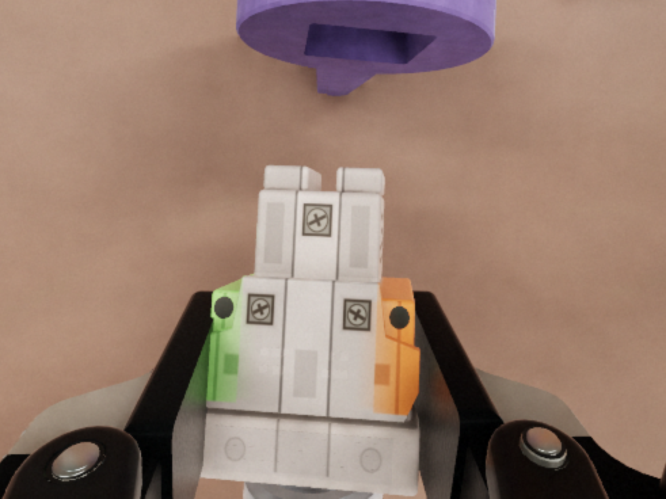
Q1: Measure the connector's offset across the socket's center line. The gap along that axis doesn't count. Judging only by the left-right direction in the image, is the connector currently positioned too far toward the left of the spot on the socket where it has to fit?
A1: Yes
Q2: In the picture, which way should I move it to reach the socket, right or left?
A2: right
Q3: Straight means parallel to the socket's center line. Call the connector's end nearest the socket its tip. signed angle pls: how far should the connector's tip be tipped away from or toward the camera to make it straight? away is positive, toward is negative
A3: -4°
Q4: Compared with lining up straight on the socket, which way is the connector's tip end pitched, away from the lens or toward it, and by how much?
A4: Away from the lens, 4°
